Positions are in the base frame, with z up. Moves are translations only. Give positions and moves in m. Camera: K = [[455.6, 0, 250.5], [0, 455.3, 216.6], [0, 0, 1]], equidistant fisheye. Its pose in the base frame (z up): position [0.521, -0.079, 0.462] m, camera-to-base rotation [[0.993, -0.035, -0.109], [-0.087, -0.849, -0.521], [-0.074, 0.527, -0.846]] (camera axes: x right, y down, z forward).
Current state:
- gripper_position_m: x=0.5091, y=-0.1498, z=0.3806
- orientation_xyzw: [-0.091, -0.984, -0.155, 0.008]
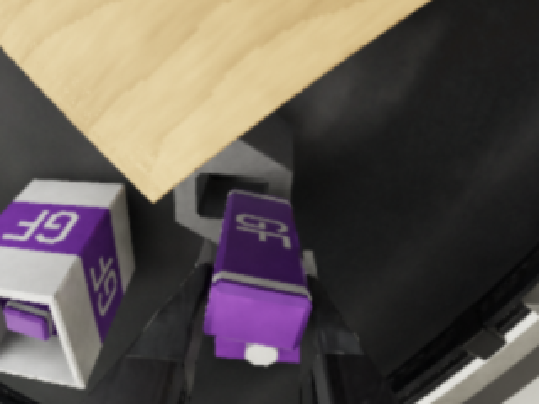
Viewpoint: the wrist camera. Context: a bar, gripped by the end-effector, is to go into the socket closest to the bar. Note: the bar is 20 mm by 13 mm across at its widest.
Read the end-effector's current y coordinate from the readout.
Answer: -0.1498
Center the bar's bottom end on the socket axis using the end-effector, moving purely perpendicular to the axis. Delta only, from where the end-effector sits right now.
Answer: x=-0.0091, y=0.0005, z=0.0000
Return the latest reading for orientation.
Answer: [-0.091, -0.984, -0.155, 0.008]
